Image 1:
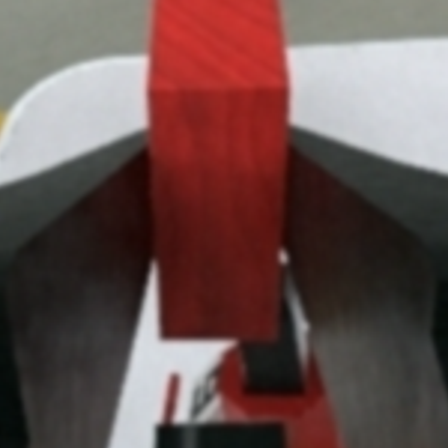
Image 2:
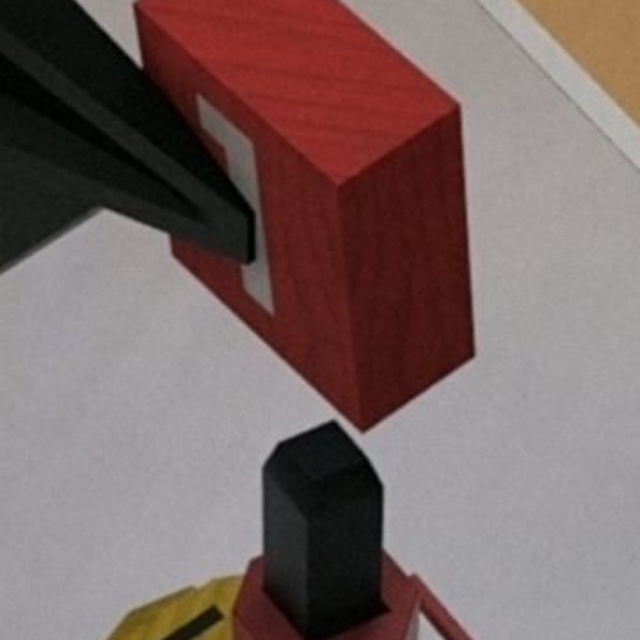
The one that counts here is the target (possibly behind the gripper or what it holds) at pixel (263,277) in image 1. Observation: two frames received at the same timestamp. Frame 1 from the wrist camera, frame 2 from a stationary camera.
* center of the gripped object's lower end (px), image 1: (216, 260)
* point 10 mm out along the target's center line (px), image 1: (256, 240)
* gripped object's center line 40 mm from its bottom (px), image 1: (216, 62)
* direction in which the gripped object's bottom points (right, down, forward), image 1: [0.03, 0.79, 0.62]
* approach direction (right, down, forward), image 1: [0.18, 0.74, 0.65]
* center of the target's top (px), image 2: (322, 450)
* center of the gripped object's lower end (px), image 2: (322, 305)
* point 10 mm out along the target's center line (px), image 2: (323, 395)
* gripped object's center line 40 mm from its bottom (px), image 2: (299, 97)
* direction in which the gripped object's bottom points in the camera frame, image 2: [0.08, 0.56, 0.82]
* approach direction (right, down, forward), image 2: [0.01, 0.67, 0.74]
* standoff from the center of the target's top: 15 mm
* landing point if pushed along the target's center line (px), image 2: (321, 389)
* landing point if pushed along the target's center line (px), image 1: (228, 316)
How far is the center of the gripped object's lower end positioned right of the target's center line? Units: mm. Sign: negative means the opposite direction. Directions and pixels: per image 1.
-8
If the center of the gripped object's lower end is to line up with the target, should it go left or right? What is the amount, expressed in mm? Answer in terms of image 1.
right, 8 mm
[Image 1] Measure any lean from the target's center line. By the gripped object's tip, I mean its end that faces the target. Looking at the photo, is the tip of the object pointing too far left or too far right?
It's pointing too far left.
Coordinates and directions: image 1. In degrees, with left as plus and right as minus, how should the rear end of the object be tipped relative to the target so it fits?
+9°
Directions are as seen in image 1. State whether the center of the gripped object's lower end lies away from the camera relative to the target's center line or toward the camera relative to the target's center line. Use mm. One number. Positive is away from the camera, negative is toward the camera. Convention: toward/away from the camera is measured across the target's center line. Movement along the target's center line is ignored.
-8
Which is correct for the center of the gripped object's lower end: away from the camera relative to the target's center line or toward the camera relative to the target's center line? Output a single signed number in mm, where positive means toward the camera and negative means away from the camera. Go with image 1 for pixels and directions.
8
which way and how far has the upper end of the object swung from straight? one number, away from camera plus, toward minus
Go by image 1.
+3°
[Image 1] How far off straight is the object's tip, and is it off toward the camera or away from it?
3°, toward the camera
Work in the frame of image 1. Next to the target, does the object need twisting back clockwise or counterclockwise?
clockwise
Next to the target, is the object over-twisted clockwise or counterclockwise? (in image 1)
counterclockwise
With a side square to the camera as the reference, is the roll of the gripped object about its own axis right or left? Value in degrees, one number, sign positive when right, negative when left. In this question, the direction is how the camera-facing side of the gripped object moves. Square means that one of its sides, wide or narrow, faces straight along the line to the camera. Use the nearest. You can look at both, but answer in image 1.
1
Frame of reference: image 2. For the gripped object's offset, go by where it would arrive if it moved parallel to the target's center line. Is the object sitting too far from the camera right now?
Yes
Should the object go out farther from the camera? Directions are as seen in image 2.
No
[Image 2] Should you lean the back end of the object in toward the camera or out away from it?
away
